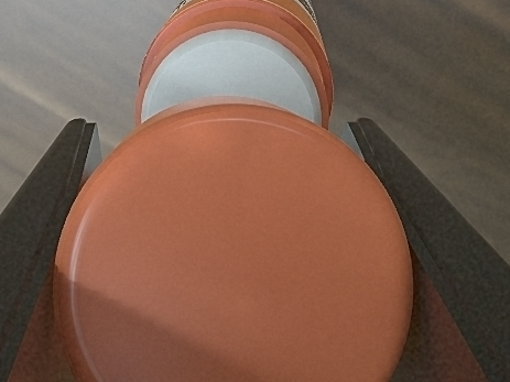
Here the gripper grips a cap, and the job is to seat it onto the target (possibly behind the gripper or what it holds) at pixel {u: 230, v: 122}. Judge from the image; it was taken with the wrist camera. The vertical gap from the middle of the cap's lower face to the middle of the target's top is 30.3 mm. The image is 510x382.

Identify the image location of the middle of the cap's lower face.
(225,238)
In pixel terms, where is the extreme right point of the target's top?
(322,123)
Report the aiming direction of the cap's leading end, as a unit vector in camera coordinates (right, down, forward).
[-0.03, 0.11, 0.99]
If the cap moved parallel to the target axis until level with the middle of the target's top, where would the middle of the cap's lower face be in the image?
(236,152)
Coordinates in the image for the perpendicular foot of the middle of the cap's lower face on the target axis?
(218,198)
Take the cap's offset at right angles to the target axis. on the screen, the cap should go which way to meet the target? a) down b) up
b
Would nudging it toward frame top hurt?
No
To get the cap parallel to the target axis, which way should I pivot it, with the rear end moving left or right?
Left
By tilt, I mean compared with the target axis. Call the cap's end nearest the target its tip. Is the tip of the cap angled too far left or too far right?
Too far left
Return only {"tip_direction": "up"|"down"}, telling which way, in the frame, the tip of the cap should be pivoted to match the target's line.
{"tip_direction": "up"}
